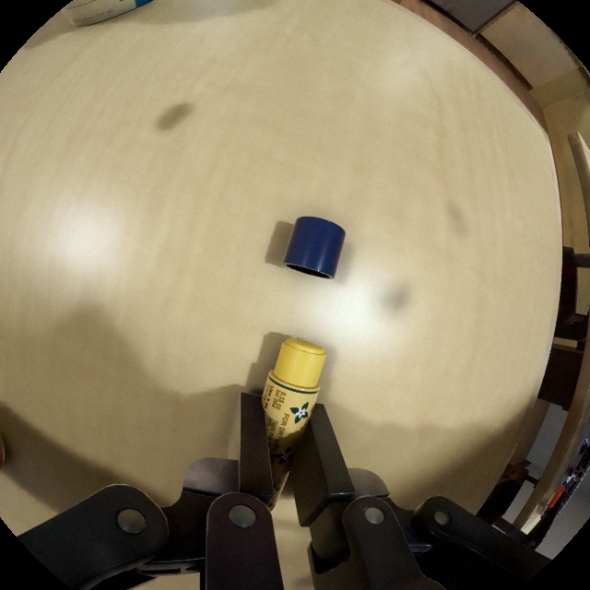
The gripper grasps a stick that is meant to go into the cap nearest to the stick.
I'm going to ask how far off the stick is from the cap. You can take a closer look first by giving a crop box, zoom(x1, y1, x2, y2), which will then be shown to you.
zoom(130, 230, 450, 550)
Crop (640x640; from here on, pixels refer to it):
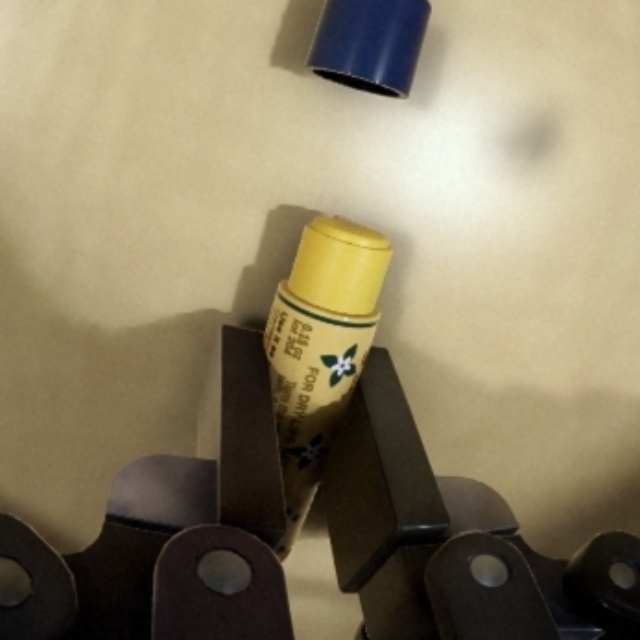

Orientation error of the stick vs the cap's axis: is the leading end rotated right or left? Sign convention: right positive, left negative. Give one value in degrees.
+0.1

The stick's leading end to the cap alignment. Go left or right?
Left

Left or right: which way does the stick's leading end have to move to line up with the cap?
Left

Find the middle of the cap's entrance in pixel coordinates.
(356, 83)

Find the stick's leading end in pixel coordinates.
(352, 226)

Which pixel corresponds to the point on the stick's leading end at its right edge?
(395, 239)

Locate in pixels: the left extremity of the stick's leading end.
(309, 214)

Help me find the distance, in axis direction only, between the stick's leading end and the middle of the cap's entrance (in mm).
20.4 mm

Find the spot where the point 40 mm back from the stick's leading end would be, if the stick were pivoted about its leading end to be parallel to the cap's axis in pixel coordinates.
(282, 444)

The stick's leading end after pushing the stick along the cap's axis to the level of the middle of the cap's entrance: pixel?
(391, 94)

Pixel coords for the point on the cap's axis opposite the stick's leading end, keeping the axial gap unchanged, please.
(316, 217)
